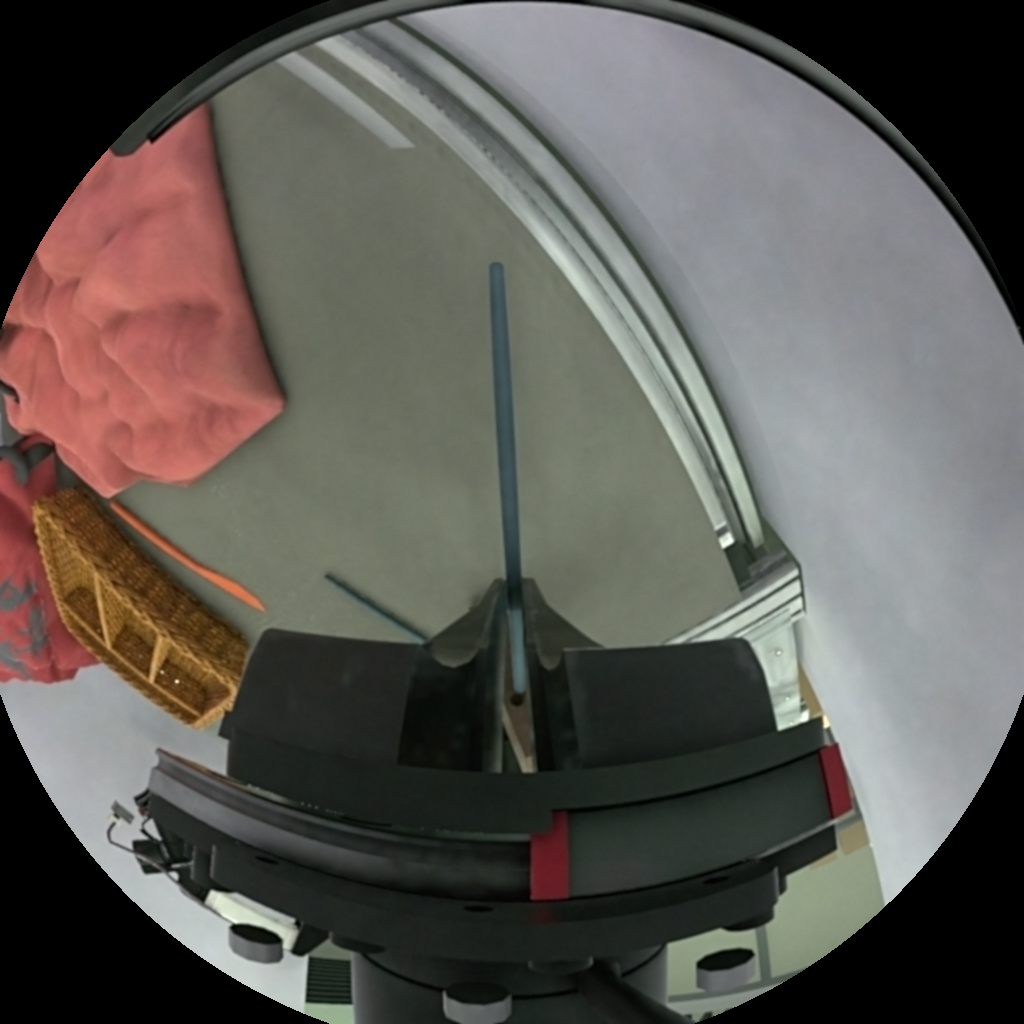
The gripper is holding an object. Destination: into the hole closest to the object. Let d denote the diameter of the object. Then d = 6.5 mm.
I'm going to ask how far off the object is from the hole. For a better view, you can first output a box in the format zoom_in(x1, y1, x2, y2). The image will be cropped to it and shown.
zoom_in(480, 630, 580, 730)
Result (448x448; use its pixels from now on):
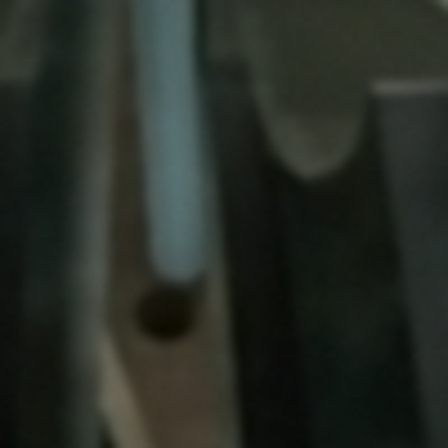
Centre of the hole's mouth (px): [166, 314]
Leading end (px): [180, 260]
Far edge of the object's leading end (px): [179, 238]
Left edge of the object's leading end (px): [154, 262]
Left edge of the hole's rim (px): [132, 316]
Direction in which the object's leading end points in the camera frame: [0.04, 0.82, 0.58]
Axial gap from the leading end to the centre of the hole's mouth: 2.9 mm
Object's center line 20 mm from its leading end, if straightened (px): [176, 180]
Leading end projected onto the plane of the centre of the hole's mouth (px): [181, 271]
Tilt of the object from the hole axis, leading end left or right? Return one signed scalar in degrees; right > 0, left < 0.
0
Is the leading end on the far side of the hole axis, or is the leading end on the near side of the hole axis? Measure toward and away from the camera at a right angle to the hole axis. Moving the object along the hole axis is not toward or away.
Far side
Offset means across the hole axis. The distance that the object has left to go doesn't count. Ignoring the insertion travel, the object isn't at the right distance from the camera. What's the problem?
It's too far from the camera.
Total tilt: 0°
